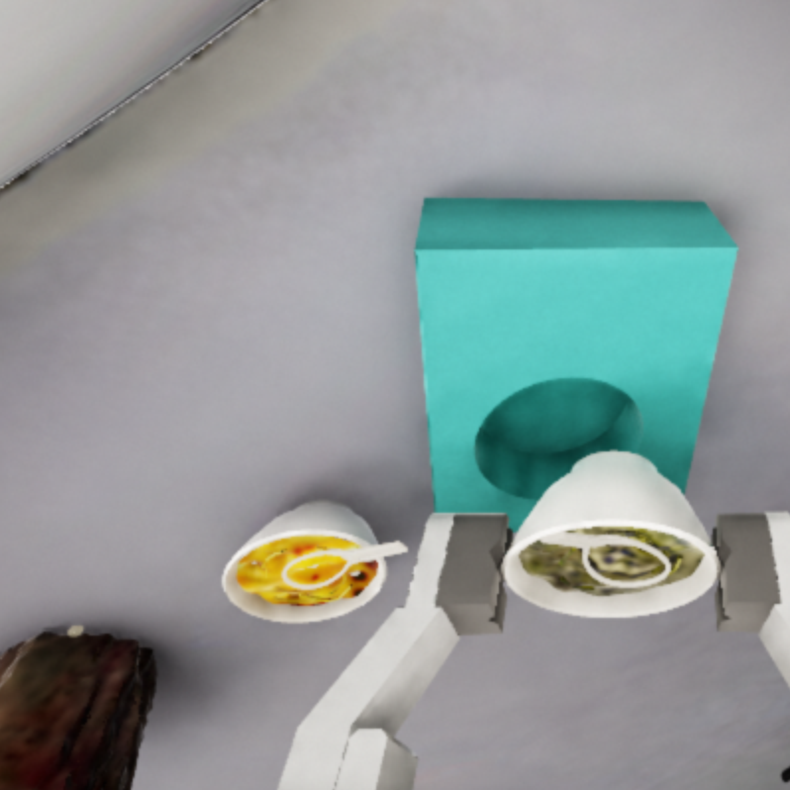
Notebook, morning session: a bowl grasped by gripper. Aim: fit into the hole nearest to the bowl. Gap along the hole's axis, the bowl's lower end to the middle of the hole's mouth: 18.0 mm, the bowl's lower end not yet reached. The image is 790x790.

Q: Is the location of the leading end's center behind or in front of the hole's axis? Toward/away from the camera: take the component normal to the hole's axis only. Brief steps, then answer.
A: Leading end at [614, 475], hole at [561, 442]
Gap along the axis ≈ 18.0 mm
Pushed straight in, it lands at [601, 417]
Its miss has a component of 15.0 px toward the viewer
Scale that way ≈ 2.83 px/mm
Offset = 15.0 / 2.83 = 5.3 mm
So: In front

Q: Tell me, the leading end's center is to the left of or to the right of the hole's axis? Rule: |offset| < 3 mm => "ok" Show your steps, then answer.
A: Leading end at [614, 475], hole at [561, 442]
Gap along the axis ≈ 18.0 mm
Pushed straight in, it lands at [601, 417]
Its miss has a component of 43.4 px to the right
Scale that way ≈ 4.04 px/mm
Offset = 43.4 / 4.04 = 10.7 mm
So: Right

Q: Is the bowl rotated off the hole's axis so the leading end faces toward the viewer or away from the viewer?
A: Toward

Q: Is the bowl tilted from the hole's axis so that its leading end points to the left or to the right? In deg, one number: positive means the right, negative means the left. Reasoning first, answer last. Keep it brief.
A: Leading end at [614, 475]
20 mm back along its center line: [611, 567]
If it were straight, that would be at [633, 556]
The difference has a component of 22.7 px to the left
At about 5.1 px/mm, that's 22.7 / 5.1 = 4.5 mm
Its back end leans asin(4.5 / 20) = 13° that way, so its leading end points to the right
So: 13

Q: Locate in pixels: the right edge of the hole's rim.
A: [643, 423]
